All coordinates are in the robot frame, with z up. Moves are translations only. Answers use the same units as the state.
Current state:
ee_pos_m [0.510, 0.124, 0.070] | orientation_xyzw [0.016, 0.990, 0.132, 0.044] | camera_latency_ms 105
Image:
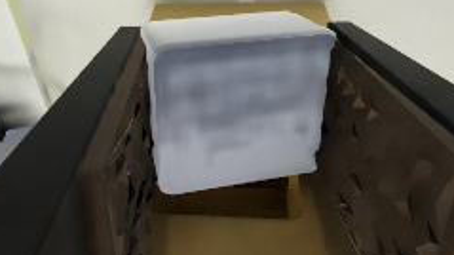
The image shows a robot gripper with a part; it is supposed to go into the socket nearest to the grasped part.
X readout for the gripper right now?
0.510
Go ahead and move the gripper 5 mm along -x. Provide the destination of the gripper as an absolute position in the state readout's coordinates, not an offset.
[0.505, 0.124, 0.070]
